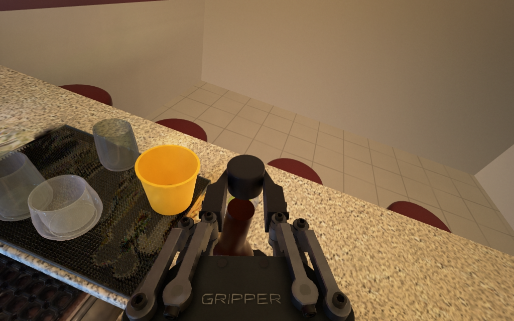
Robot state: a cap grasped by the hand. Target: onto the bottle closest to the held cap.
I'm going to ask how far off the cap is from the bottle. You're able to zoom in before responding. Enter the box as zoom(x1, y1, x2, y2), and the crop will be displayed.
zoom(180, 170, 300, 290)
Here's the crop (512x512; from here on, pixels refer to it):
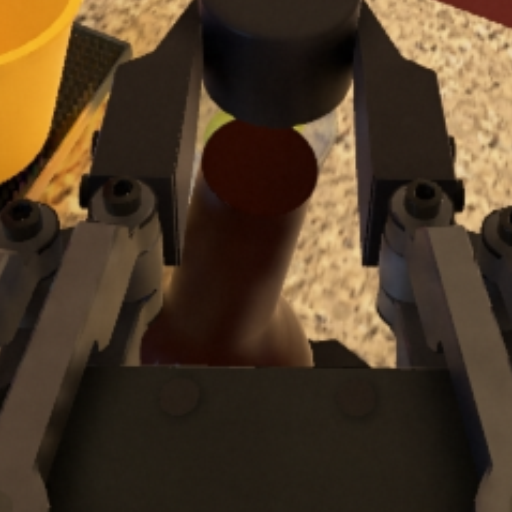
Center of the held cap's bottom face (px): (277,69)
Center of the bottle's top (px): (261,162)
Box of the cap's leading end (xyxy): [201, 18, 352, 127]
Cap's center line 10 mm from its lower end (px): (278,34)
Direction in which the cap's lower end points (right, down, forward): [-0.06, 0.78, 0.62]
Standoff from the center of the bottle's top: 37.3 mm
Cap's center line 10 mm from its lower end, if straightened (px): (286,37)
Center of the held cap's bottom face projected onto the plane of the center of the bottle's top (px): (248,174)
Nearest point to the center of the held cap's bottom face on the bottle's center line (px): (291,57)
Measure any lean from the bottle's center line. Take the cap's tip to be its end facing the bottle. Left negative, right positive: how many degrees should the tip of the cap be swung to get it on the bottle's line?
-10°
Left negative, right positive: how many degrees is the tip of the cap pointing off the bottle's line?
10°
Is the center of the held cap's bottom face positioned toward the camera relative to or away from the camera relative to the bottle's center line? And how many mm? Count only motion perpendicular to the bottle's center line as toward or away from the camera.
4.3 mm toward
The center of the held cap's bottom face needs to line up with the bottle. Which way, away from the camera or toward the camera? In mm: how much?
4.3 mm away
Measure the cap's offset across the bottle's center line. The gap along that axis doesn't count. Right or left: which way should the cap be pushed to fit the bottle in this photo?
It should be pushed to the right.
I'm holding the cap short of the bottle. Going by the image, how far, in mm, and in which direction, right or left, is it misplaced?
2.1 mm, left
